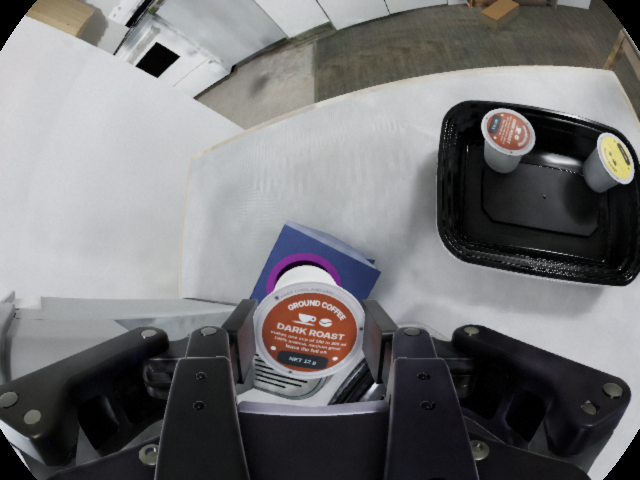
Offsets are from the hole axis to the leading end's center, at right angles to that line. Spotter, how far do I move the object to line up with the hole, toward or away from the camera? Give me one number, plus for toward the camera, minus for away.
-6 mm
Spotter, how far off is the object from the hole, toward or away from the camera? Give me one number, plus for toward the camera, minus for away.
+6 mm
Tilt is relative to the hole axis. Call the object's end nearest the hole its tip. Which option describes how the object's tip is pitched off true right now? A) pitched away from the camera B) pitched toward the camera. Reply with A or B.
B
